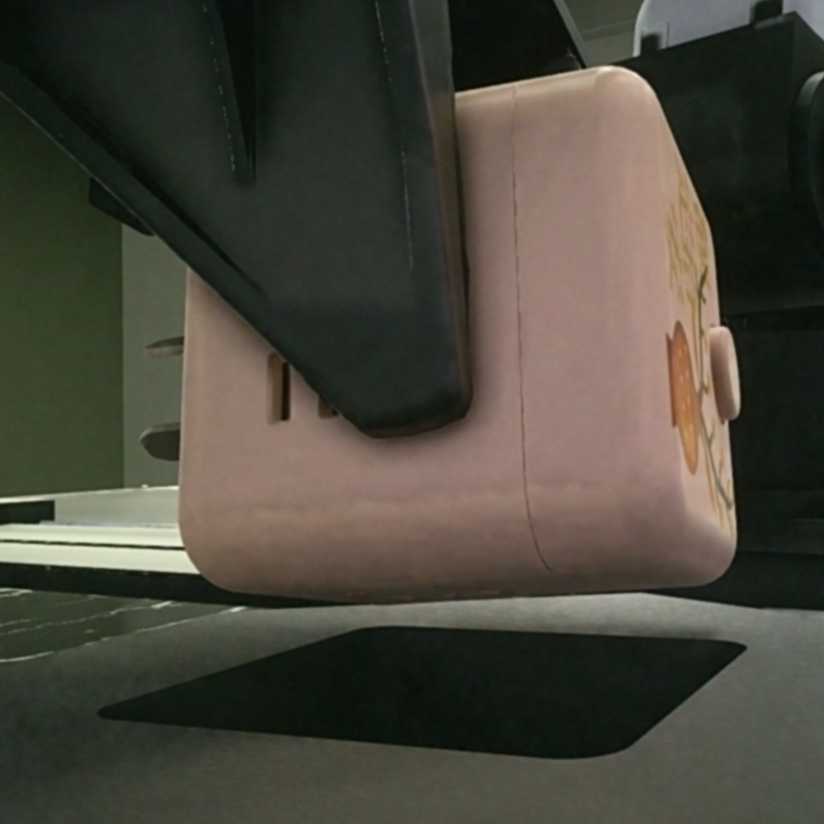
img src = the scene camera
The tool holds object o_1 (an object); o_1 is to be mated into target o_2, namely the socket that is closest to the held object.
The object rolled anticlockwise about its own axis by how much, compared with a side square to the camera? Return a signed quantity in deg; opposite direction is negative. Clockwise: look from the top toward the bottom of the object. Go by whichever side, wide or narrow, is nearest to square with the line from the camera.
-19.0

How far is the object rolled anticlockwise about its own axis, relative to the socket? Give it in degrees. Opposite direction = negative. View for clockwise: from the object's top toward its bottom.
6.8

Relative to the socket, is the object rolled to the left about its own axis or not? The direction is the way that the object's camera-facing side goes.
No

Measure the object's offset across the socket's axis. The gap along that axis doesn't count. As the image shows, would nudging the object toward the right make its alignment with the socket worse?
Yes

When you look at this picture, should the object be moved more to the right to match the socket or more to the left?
left

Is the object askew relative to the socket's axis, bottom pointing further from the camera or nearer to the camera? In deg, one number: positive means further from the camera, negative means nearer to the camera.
-11.4

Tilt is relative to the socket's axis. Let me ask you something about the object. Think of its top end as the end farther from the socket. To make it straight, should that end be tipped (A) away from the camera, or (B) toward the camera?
B

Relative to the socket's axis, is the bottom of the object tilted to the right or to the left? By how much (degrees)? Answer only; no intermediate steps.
Right, 0.2°

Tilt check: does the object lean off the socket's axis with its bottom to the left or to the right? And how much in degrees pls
Right, 0.2°

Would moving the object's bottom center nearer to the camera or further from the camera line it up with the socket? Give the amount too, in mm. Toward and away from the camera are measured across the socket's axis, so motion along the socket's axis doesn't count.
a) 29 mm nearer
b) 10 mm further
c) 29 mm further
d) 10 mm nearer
d

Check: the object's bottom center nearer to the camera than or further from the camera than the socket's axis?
Further
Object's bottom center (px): (489, 588)
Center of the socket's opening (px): (456, 674)
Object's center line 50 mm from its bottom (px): (479, 223)
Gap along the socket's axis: 9 mm
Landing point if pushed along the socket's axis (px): (491, 656)
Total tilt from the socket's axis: 11.4°
